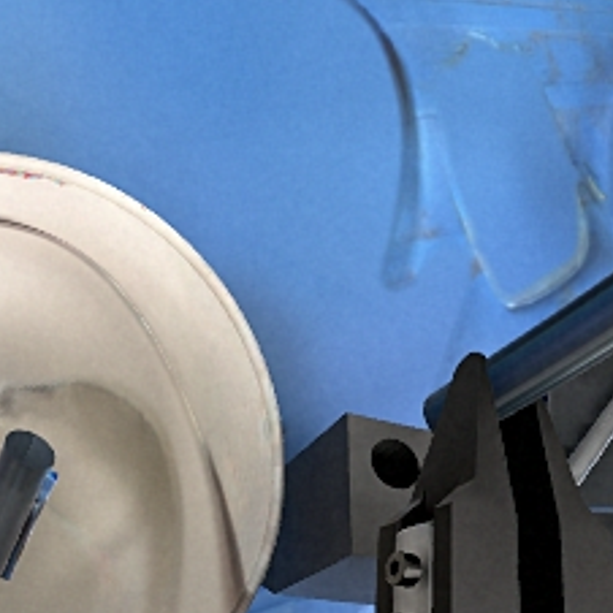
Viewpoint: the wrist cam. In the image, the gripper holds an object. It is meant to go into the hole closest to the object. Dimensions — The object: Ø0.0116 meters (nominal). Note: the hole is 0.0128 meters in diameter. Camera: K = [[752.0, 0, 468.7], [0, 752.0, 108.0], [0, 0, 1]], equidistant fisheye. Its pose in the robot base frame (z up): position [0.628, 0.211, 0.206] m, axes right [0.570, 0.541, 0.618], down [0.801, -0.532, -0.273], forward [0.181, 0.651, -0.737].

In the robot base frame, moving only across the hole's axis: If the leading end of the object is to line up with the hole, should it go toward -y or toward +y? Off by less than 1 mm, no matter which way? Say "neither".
+y
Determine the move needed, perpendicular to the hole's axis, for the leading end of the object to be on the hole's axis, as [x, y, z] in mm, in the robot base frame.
[2.9, 3.3, -0.3]
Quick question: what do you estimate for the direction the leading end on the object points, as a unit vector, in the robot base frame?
[0.22, -0.35, -0.91]
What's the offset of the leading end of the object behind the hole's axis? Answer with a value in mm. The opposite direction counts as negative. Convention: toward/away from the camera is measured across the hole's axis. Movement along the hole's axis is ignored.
-4.1
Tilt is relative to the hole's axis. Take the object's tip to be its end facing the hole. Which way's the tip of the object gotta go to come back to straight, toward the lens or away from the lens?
Away
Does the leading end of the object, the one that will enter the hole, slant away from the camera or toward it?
toward
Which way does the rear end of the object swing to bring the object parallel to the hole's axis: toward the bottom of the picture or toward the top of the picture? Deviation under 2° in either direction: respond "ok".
up
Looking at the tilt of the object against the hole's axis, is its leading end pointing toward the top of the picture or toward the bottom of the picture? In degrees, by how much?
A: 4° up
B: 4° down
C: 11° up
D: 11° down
A
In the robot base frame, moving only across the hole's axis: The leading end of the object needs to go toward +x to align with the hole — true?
yes
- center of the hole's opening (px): (395, 463)
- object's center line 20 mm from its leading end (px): (513, 377)
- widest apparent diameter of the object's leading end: 57 px
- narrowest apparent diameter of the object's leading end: 41 px
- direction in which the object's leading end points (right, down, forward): [-0.62, 0.62, 0.48]
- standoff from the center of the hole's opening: 27.7 mm
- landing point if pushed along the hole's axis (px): (379, 466)
